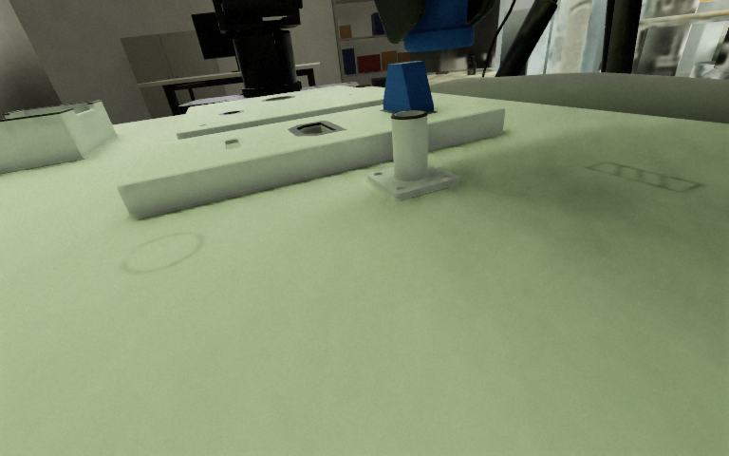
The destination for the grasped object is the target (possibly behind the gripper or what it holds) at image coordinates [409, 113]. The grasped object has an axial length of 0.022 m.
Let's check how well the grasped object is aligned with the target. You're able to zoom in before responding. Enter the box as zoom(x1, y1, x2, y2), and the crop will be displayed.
zoom(330, 10, 510, 190)
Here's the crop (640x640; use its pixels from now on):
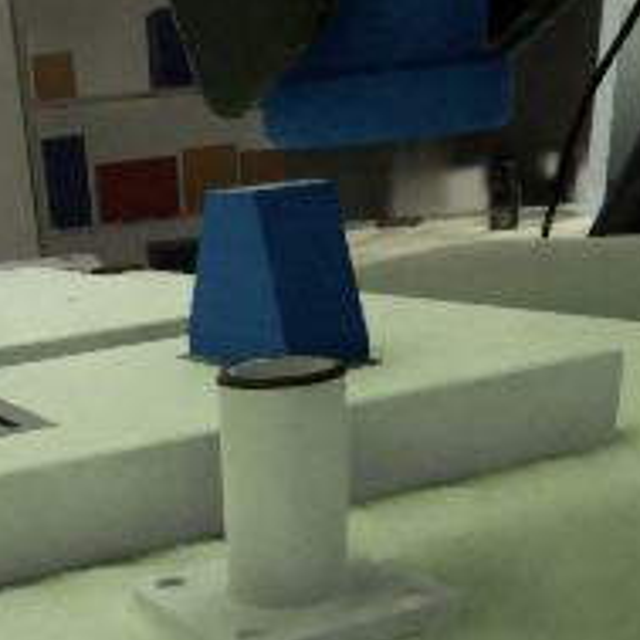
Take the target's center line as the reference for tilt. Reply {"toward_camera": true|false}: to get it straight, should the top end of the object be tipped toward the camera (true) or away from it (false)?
{"toward_camera": false}
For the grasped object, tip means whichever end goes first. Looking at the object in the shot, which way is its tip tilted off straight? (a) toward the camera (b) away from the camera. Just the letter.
b
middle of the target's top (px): (280, 366)
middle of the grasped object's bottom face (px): (384, 136)
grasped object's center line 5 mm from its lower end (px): (386, 39)
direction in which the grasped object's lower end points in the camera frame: [0.10, 0.86, 0.50]
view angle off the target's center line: 80°
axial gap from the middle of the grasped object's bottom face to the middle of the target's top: 12.4 mm
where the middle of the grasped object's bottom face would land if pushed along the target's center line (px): (382, 350)
